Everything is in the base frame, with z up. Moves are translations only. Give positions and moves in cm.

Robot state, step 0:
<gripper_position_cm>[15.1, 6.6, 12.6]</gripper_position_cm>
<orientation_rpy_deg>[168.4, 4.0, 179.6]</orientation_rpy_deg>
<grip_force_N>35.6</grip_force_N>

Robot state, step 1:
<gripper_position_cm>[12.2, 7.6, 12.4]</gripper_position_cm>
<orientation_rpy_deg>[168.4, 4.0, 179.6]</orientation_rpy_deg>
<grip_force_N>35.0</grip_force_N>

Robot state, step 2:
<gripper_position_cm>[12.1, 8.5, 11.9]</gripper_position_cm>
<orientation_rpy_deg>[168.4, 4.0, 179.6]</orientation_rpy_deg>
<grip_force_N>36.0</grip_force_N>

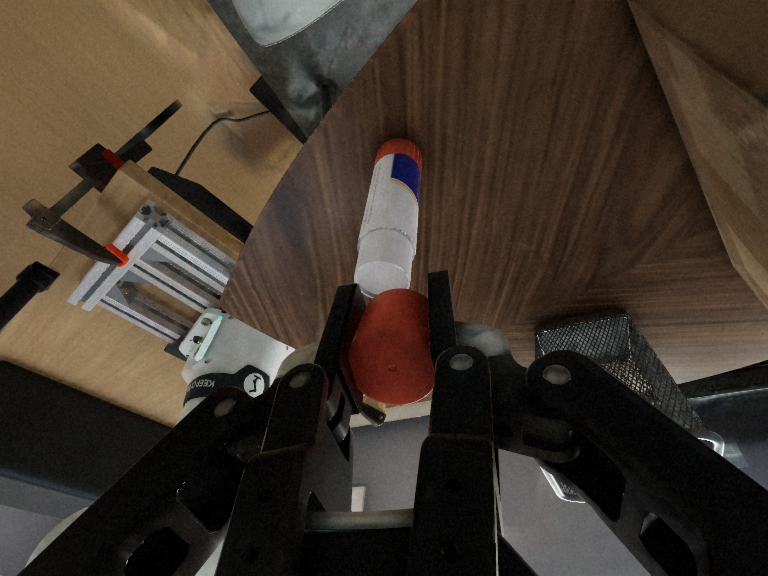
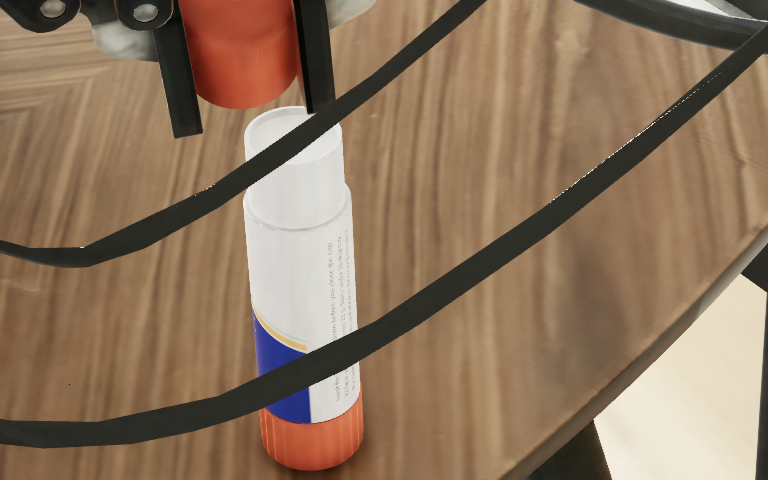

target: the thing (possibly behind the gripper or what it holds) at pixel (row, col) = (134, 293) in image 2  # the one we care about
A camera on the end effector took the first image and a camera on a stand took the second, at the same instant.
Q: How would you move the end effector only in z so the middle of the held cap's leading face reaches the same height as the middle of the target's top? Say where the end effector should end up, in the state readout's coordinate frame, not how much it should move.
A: [12.1, 8.5, 9.1]
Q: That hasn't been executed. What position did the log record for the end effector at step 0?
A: [15.1, 6.6, 12.6]
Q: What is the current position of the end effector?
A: [12.1, 8.5, 11.9]
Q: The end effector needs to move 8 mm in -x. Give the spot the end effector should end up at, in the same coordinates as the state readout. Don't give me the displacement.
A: [11.3, 8.5, 11.9]
